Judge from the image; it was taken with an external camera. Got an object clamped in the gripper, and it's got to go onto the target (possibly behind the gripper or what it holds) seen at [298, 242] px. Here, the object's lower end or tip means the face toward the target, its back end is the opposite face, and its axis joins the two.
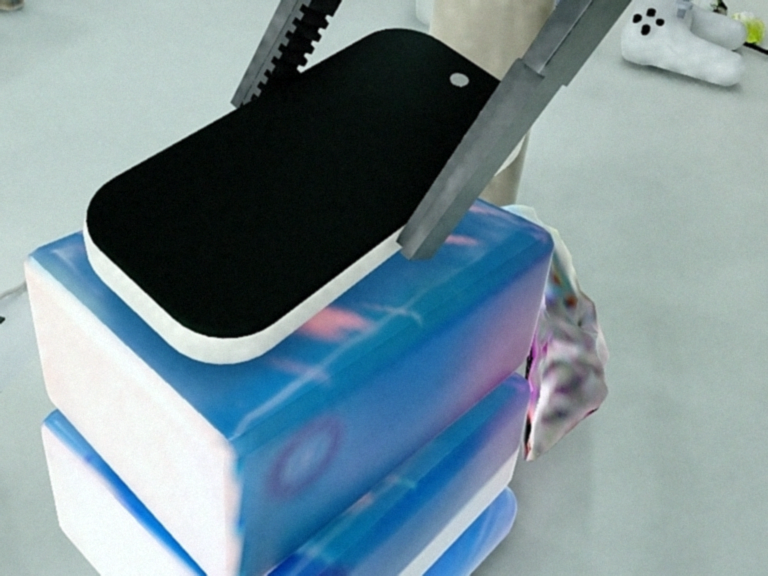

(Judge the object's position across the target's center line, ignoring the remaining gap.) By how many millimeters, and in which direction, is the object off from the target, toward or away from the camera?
4.0 mm toward the camera
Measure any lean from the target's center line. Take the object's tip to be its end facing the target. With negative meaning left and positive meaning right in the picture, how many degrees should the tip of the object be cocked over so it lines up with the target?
2°
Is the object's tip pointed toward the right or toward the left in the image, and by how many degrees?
Toward the left, 2°
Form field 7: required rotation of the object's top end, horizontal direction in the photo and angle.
Left, 2°
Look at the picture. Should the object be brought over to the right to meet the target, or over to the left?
left
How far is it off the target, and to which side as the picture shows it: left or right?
6.5 mm to the right
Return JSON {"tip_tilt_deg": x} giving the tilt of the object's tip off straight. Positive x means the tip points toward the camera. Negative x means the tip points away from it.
{"tip_tilt_deg": -18}
